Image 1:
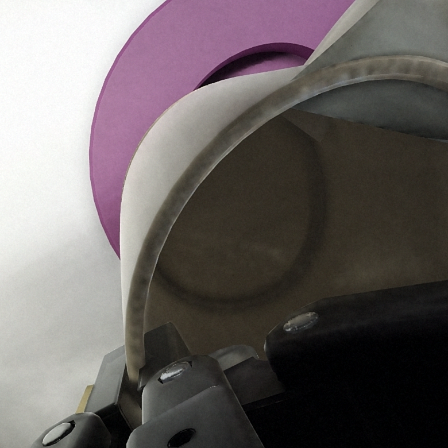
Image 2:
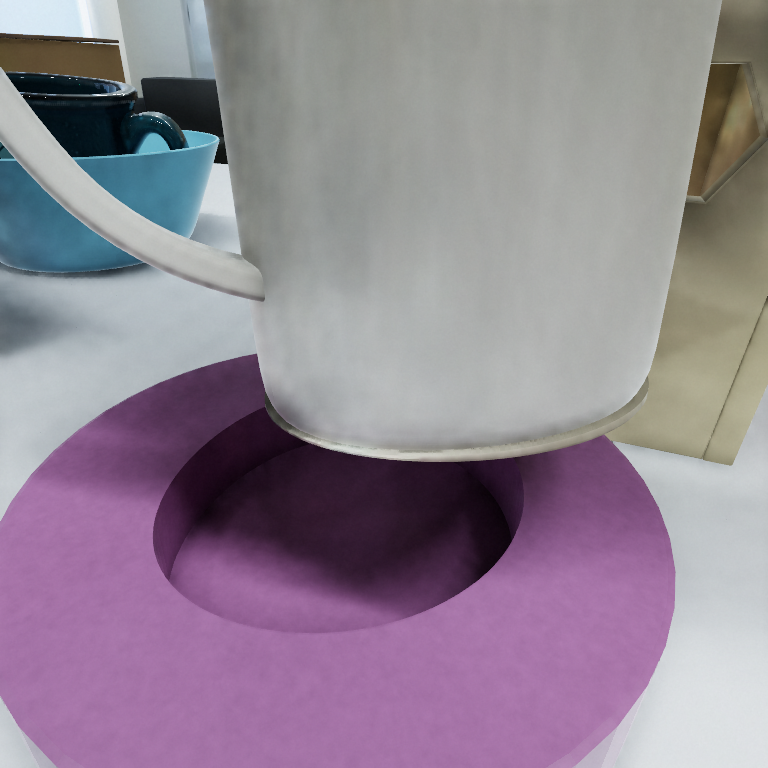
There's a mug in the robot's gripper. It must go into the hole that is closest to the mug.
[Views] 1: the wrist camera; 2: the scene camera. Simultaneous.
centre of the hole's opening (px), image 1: (273, 162)
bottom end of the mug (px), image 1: (232, 205)
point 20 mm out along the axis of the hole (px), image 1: (282, 163)
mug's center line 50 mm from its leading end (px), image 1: (274, 243)
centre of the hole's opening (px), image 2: (341, 475)
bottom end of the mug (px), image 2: (447, 376)
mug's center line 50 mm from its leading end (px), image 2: (451, 122)
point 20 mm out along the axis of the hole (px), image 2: (340, 403)
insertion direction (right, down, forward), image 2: [-0.03, 0.87, 0.49]
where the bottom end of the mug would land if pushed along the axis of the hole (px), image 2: (438, 472)
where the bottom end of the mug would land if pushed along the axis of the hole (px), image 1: (225, 199)
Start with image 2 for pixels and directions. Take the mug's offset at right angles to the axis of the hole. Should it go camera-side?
Yes.
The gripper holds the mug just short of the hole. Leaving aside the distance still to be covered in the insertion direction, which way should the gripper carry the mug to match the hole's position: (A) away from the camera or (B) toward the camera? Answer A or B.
B
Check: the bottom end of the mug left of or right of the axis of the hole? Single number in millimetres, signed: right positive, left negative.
23.0
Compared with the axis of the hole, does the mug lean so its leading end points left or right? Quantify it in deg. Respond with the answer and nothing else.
right, 3 deg
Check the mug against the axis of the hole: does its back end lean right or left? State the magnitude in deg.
left, 3 deg
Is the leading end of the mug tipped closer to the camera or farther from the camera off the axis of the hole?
closer
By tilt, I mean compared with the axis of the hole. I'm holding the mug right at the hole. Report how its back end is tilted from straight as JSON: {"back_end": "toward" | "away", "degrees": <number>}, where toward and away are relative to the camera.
{"back_end": "away", "degrees": 10}
